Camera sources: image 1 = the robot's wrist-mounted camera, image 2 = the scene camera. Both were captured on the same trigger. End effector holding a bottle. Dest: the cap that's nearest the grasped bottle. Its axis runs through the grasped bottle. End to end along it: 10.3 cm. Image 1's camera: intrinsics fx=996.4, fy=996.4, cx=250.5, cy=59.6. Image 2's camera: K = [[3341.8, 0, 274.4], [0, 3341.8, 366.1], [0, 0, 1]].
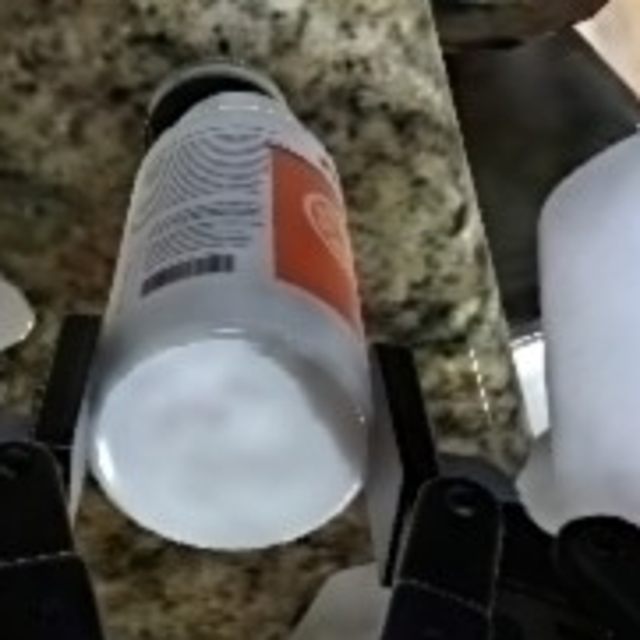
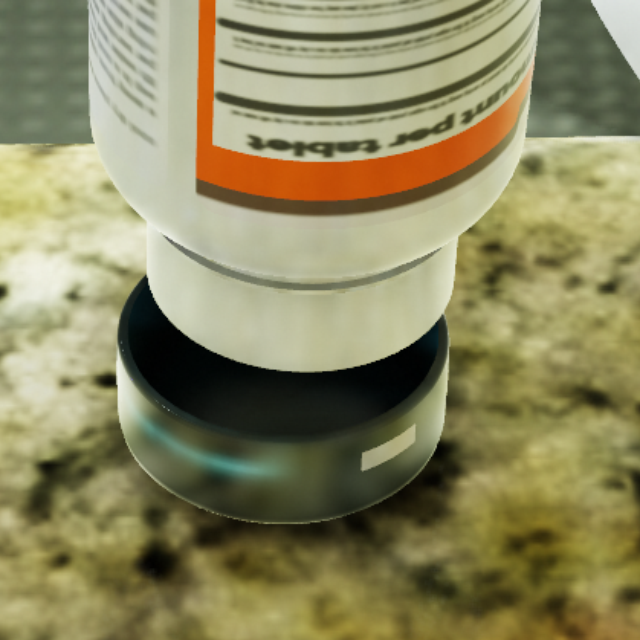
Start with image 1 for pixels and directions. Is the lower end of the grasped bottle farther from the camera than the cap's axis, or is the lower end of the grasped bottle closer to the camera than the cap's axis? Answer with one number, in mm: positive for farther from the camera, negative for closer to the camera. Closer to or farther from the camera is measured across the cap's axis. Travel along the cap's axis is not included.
+0.4
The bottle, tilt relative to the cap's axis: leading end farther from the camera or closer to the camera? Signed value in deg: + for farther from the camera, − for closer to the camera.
-1
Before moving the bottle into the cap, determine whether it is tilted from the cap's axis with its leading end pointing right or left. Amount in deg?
1 deg right
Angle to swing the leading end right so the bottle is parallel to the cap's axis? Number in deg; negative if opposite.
-1
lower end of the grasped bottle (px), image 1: (239, 154)
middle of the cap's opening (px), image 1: (217, 143)
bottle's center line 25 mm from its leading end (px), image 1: (237, 204)
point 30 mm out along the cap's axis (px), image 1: (215, 200)
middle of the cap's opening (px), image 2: (283, 330)
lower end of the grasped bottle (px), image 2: (300, 267)
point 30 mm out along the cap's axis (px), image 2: (287, 131)
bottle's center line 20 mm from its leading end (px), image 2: (306, 137)
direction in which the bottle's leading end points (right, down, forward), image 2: [-0.03, 0.74, 0.68]
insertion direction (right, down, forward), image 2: [-0.02, 0.75, 0.66]
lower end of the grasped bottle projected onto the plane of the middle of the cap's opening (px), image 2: (299, 301)
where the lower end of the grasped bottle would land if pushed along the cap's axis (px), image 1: (239, 145)
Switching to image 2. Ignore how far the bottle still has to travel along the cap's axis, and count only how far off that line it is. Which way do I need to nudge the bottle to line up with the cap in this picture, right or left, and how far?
Left, 1.9 mm
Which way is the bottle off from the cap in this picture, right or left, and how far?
Right, 1.9 mm
